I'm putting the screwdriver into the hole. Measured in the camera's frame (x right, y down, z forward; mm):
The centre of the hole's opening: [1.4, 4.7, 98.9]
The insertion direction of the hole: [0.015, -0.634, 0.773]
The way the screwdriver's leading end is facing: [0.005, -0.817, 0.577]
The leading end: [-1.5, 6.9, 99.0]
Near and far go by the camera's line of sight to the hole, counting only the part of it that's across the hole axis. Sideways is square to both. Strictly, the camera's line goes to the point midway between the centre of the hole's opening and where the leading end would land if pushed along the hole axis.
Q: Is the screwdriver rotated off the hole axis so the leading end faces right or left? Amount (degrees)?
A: Left, 0.8°
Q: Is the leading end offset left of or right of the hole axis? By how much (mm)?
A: Left, 3 mm
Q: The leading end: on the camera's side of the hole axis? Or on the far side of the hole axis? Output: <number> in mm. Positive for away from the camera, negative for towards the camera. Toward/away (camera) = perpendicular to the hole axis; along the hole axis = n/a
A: 2
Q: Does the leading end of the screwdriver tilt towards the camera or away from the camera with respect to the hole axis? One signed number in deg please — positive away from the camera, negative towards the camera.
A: -15.4
